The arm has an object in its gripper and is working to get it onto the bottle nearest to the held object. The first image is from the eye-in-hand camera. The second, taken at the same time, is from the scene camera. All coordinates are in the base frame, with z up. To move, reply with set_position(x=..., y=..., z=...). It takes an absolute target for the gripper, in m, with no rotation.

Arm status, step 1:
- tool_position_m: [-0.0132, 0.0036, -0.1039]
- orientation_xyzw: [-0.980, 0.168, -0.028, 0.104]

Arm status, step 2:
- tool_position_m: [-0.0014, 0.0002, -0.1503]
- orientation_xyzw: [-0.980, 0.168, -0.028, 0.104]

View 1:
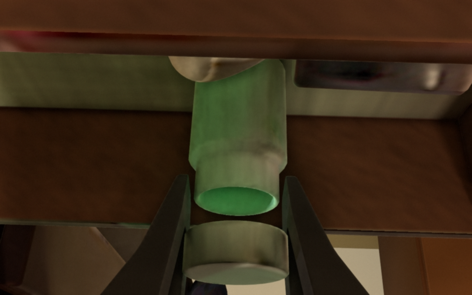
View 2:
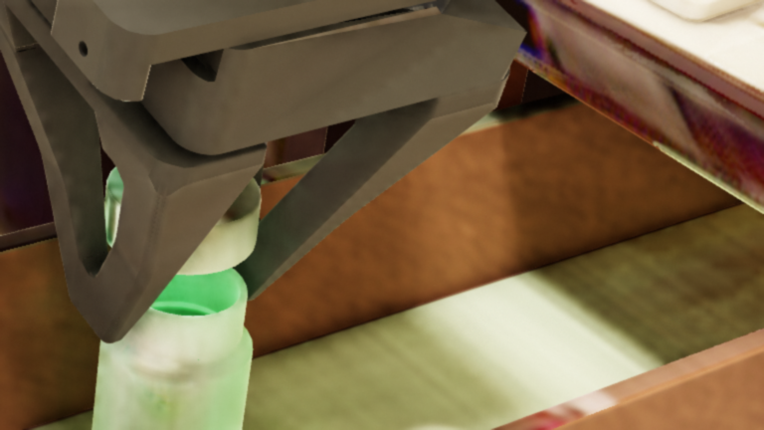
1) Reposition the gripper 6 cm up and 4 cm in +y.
set_position(x=-0.0014, y=0.0402, z=-0.0903)

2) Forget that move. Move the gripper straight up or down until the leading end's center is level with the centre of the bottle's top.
set_position(x=-0.0014, y=0.0002, z=-0.1596)

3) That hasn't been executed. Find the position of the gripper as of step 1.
[-0.0132, 0.0036, -0.1039]

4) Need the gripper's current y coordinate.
0.0002
